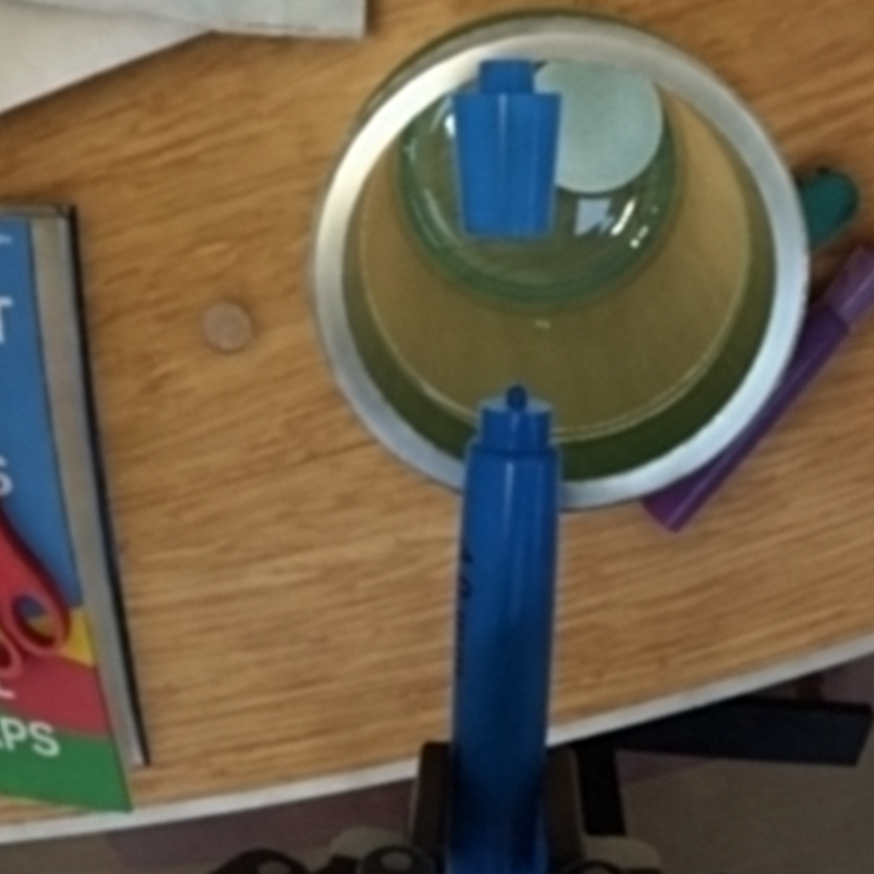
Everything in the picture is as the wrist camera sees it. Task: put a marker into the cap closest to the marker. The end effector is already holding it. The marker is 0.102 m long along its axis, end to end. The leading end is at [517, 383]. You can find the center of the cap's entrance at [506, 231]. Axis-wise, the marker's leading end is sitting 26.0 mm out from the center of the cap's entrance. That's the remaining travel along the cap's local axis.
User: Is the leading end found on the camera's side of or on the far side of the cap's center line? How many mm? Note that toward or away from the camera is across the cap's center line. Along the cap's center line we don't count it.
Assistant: Unclear from this view: probably between 1 mm to the camera's side and 11 mm to the far side. I'd look again from closer, or from another side.
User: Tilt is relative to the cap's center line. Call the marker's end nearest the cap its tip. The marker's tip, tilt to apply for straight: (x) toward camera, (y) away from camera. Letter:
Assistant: x
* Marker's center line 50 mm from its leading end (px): [503, 654]
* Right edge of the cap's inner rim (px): [547, 231]
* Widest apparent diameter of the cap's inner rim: 80 px
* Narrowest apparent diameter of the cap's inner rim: 10 px
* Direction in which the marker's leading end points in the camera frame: [0.06, -0.99, -0.12]
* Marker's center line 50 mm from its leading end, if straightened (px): [519, 645]
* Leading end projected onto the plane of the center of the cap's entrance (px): [517, 229]
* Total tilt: 5°
